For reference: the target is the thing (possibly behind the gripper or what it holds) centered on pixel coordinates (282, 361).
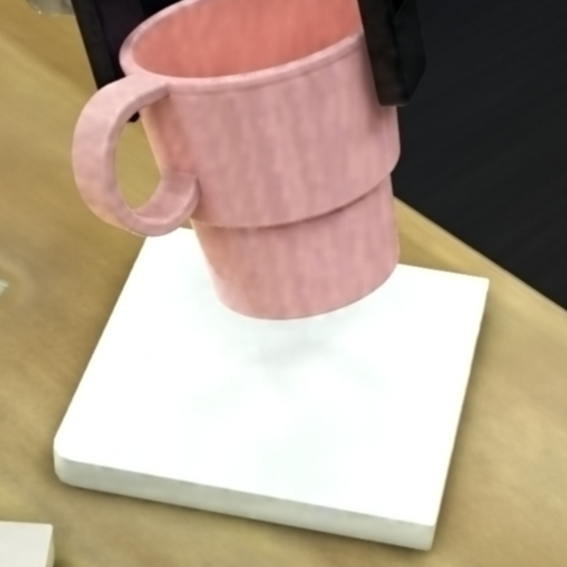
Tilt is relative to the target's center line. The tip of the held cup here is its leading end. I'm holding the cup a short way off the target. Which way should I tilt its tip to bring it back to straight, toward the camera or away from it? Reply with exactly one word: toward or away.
away
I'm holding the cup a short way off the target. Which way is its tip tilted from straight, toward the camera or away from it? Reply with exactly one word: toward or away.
toward
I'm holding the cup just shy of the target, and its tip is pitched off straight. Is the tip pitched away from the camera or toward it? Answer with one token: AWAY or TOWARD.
TOWARD
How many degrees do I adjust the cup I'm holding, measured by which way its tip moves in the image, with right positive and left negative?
-14.9°
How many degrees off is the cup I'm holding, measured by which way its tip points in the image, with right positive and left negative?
14.9°
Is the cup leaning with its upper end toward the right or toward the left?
Its upper end is leaning toward the left.
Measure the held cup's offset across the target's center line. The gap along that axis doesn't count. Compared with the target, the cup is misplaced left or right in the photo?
Right
